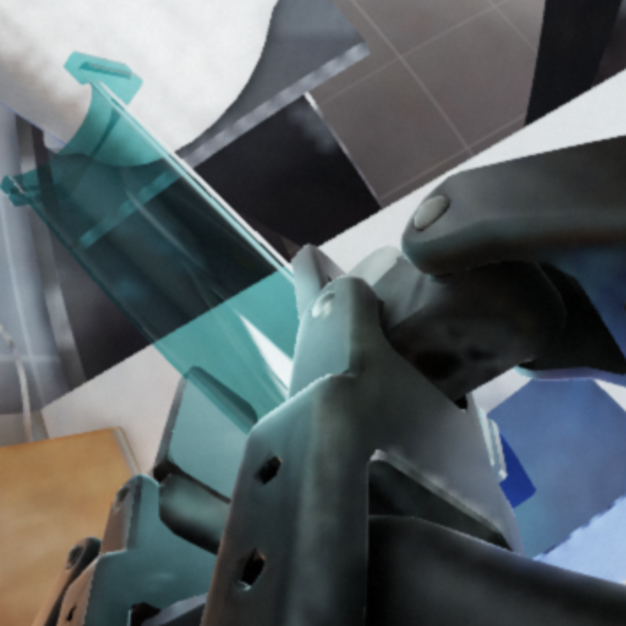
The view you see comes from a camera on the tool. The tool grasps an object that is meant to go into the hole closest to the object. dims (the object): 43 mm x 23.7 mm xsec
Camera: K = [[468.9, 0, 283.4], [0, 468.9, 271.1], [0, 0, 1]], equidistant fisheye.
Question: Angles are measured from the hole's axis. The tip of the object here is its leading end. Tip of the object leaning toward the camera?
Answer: Yes

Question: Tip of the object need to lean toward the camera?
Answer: No

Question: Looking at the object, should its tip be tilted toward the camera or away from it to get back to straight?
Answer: away

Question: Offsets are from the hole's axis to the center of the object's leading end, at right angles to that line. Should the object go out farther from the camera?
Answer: Yes

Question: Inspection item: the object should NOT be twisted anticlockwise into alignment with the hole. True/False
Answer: False

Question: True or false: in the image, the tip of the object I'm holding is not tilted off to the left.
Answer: True

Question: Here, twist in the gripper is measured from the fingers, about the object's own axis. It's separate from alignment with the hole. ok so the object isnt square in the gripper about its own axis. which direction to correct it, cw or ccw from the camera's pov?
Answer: ccw

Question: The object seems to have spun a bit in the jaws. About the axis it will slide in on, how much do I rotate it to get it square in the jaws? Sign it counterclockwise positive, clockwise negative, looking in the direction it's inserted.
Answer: 9°

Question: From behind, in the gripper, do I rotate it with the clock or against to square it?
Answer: against
